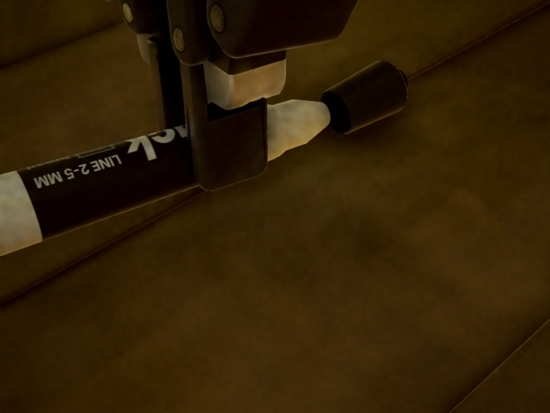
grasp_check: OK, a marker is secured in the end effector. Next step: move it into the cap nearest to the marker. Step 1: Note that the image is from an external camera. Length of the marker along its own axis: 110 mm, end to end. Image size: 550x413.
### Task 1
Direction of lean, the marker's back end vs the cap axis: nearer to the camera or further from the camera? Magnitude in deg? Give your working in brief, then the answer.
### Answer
If it were straight, the marker would be seen about 60° from end-on
It's seen about 54° from end-on
Its back end leans 60 - 54 = 6° nearer to the camera, so its leading end points further from the camera
Answer: Nearer, 6°
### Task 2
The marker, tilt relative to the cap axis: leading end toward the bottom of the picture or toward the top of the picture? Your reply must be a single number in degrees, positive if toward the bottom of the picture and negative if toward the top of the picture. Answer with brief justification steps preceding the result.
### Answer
Leading end at (322, 114)
50 mm back along its center line: (183, 157)
If it were straight, that would be at (187, 181)
The difference has a component of 22.8 px toward the top of the picture
At about 3.53 px/mm, that's 22.8 / 3.53 = 6.5 mm
Its back end leans asin(6.5 / 50) = 7° that way, so its leading end points toward the bottom of the picture
Answer: 7
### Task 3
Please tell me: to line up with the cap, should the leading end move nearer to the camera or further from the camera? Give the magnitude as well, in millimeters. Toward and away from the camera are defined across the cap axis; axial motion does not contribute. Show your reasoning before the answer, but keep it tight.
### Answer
Leading end at (322, 114), cap at (335, 112)
Gap along the axis ≈ 2.7 mm
Pushed straight in, it lands at (328, 111)
Its miss has a component of 5.6 px further from the camera
Scale that way ≈ 1.62 px/mm
Offset = 5.6 / 1.62 = 3.5 mm
Answer: Nearer, 3.5 mm
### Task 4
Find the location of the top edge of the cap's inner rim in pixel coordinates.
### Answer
(325, 91)
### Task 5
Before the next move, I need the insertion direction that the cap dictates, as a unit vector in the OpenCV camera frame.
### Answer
[0.81, -0.45, 0.36]
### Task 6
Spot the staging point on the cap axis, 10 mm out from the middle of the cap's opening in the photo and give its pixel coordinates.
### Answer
(311, 125)
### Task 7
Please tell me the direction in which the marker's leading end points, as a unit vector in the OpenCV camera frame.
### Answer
[0.82, -0.32, 0.47]
